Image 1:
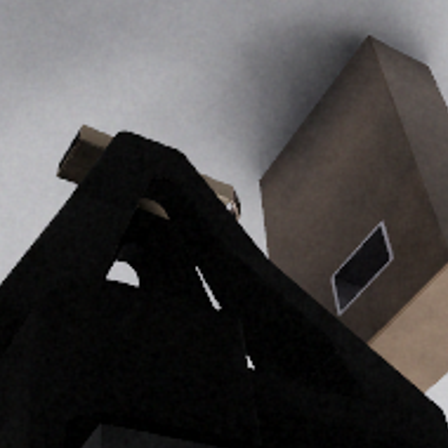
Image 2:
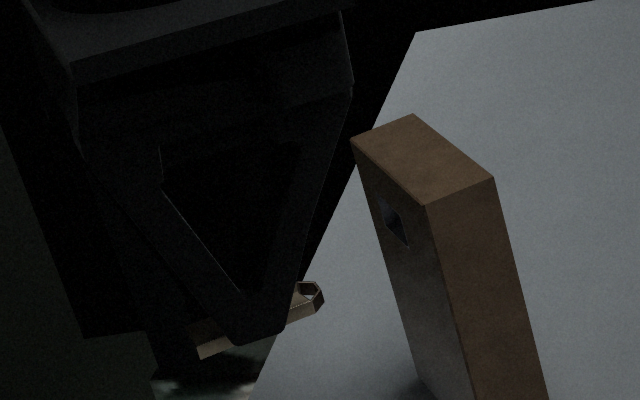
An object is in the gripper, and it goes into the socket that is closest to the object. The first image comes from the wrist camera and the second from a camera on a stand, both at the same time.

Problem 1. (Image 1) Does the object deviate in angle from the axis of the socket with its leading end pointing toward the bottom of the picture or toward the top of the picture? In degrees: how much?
0 degrees
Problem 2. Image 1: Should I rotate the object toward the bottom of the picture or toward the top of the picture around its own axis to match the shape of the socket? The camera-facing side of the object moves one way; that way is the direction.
Up
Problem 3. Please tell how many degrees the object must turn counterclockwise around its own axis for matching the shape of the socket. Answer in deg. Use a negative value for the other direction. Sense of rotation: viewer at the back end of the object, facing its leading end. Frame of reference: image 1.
4
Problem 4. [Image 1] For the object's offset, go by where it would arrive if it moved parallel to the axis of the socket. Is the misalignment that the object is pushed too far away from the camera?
Yes
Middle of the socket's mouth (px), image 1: (360,268)
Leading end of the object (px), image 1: (234,217)
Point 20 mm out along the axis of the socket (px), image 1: (280,236)
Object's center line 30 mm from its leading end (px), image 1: (104,164)
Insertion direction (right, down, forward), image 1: [0.86, 0.36, 0.36]
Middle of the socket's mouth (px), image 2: (392,220)
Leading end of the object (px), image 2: (320,291)
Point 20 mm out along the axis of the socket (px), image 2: (327,247)
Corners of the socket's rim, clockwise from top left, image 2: (376,193), (399,215), (408,248), (385,225)
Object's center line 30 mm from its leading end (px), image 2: (218,332)
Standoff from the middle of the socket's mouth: 26.7 mm
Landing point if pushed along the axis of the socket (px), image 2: (408,254)
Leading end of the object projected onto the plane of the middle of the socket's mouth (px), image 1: (338,257)
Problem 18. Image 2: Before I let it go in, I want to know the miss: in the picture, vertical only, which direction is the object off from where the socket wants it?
Down
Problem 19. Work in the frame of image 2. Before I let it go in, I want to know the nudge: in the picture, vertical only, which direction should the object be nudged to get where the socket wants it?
Up
